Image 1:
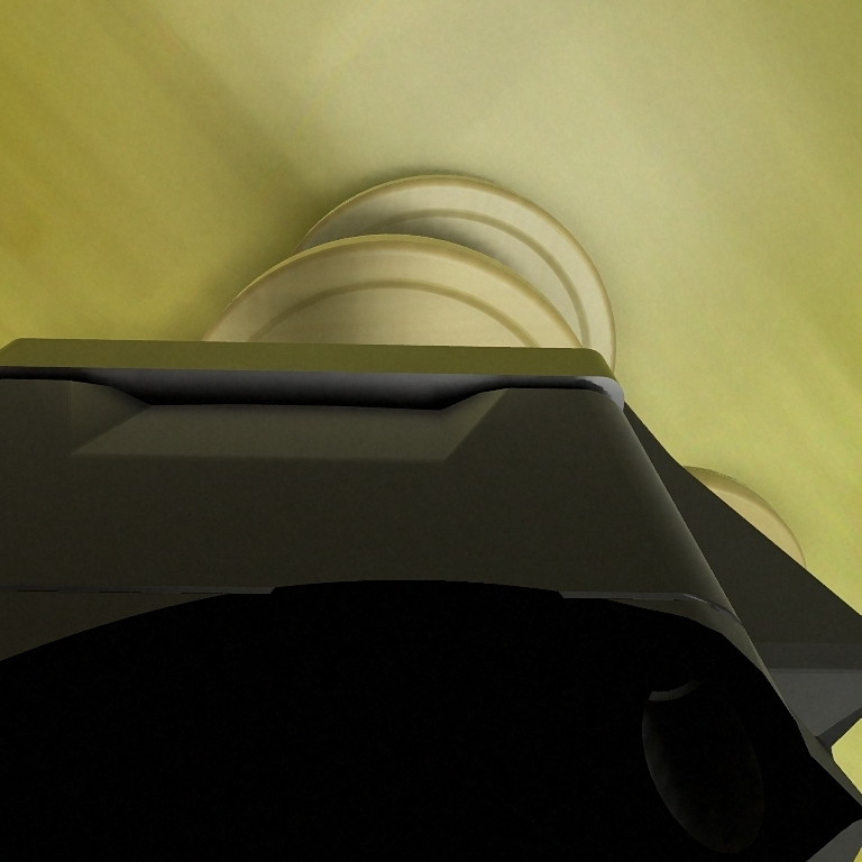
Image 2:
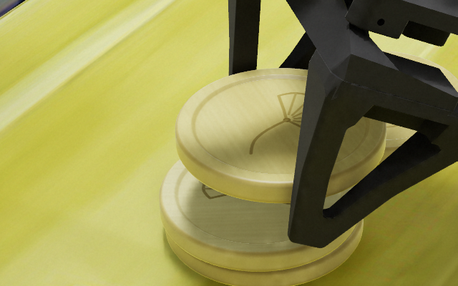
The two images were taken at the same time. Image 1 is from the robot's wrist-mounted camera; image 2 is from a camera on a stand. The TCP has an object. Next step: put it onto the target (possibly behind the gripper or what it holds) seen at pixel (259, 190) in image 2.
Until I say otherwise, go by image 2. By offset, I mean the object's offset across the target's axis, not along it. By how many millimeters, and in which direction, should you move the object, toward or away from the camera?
6.4 mm away from the camera

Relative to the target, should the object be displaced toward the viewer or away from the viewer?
Away from the viewer

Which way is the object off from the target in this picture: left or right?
right

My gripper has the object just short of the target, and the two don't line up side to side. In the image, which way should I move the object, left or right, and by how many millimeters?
Left, 8.2 mm

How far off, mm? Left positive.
-8.2 mm
